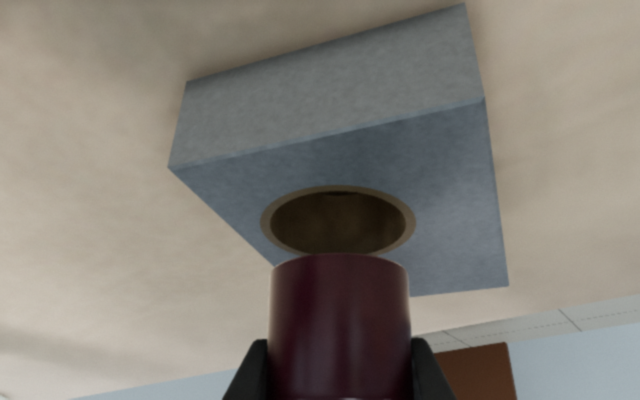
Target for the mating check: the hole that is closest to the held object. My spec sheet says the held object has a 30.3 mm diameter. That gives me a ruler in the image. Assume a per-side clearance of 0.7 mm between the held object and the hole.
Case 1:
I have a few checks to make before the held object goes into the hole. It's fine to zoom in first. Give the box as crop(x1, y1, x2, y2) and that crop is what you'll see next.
crop(220, 50, 570, 400)
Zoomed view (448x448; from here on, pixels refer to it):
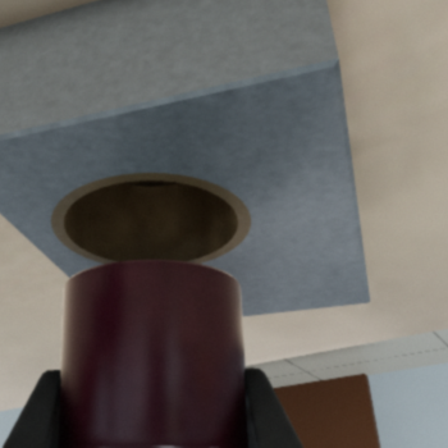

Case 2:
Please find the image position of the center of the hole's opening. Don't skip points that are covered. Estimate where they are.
(150, 227)

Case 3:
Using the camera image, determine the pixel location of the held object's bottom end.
(151, 290)

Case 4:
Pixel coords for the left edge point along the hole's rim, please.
(64, 227)

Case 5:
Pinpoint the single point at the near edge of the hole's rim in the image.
(150, 180)

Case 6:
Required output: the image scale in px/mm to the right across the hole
5.4

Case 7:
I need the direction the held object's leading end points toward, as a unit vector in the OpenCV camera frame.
[0.01, -0.89, 0.45]

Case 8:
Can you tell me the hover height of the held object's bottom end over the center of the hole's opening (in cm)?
1.26 cm

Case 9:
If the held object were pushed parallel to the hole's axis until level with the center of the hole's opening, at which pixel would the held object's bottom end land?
(151, 226)

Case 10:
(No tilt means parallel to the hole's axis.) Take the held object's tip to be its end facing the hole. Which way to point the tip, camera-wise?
Away from the camera.
